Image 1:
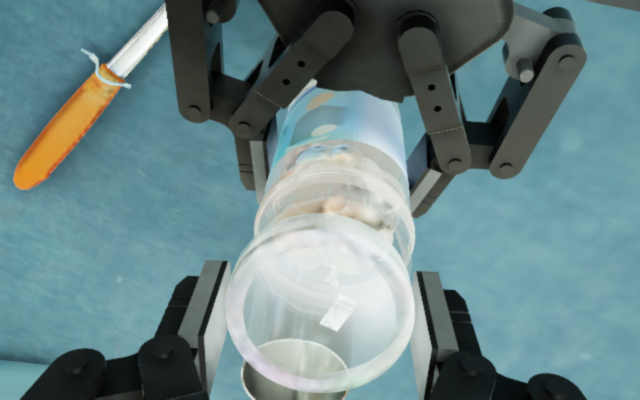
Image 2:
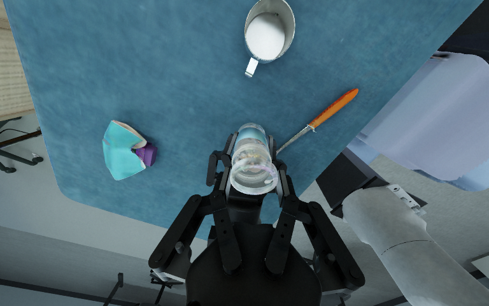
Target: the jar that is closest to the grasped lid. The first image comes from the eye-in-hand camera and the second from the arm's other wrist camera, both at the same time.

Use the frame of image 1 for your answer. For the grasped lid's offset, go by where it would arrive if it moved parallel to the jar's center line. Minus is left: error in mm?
-2.0 mm
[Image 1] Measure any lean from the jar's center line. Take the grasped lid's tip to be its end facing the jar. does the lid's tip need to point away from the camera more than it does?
no
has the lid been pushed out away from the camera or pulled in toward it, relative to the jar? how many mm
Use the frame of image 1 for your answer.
pushed out away from the camera, 2.9 mm
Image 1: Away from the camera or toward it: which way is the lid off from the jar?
away
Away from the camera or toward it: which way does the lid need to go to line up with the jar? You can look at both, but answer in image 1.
toward
